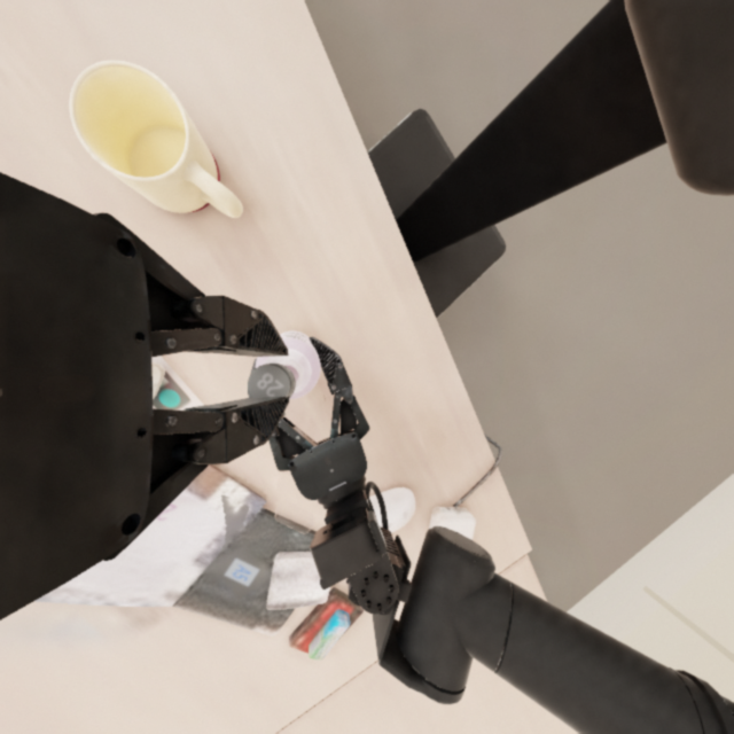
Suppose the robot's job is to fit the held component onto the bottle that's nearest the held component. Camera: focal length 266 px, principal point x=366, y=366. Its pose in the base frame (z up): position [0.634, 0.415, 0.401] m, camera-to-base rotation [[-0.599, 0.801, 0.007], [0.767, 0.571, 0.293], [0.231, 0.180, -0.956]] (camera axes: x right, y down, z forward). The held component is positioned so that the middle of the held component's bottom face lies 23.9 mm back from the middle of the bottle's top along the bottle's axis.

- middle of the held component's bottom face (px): x=275, y=383
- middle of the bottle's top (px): x=286, y=377
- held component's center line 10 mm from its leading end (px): x=271, y=384
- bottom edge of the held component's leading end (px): x=275, y=404
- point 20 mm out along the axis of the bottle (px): x=284, y=383
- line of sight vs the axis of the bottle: 13°
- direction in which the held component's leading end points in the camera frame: [-0.10, 0.02, 0.99]
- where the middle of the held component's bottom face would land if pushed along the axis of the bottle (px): x=277, y=376
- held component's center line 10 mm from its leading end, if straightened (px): x=273, y=387
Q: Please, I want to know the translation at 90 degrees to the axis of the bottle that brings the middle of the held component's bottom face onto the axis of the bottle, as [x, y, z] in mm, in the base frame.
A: [-3.2, 5.9, 0.0]
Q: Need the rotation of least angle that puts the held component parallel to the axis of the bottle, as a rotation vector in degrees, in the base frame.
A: [-13, 5, 0]
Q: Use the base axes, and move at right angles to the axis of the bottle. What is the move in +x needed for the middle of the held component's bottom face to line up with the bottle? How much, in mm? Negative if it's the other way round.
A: -3
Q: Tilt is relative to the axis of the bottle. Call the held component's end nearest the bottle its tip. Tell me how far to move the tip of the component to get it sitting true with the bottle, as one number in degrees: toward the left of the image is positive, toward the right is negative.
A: 7°
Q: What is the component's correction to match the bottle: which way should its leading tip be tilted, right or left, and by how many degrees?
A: Left, 7 degrees
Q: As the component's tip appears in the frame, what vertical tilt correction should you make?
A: Tip tilted up
